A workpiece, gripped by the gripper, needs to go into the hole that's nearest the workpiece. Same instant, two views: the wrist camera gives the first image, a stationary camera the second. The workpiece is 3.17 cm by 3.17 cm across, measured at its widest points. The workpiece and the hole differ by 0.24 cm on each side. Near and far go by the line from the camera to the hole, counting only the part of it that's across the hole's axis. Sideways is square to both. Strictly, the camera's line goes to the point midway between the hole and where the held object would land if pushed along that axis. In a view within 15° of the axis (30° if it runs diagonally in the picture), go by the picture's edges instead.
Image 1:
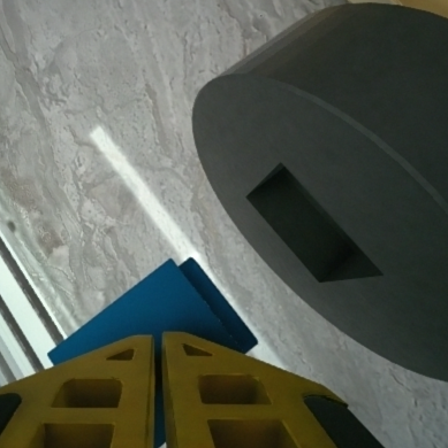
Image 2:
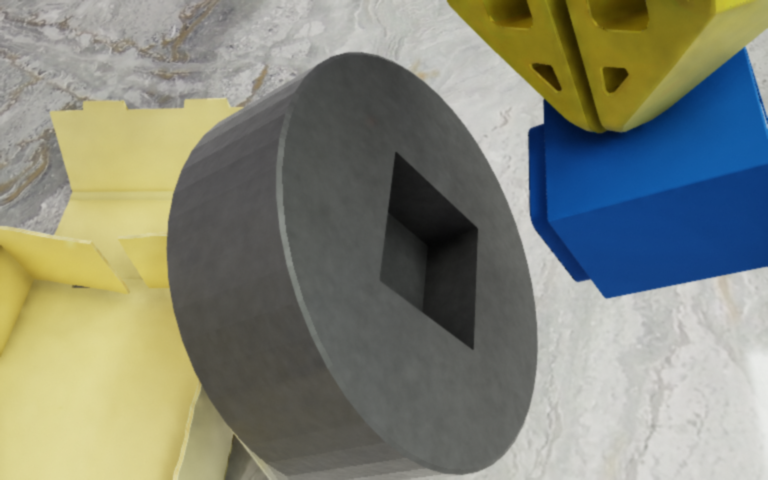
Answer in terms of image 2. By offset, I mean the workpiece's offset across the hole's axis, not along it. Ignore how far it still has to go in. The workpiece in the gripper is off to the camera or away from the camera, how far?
To the camera, 1 mm.
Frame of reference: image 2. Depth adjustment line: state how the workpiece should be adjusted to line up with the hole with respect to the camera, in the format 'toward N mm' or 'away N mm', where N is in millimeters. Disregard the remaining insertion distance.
away 1 mm
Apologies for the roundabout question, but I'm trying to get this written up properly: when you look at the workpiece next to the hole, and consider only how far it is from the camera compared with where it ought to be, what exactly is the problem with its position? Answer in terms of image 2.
It's too close to the camera
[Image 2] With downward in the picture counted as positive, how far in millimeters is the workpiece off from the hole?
-1 mm
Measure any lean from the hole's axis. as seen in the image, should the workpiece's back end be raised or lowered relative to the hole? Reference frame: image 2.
it should be raised.
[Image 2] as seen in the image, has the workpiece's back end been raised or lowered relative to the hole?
it's been lowered.
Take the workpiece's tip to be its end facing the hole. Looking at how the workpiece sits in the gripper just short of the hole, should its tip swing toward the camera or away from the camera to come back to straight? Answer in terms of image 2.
Its tip should swing 4° away from the camera.
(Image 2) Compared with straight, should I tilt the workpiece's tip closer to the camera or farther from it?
Farther from the camera.
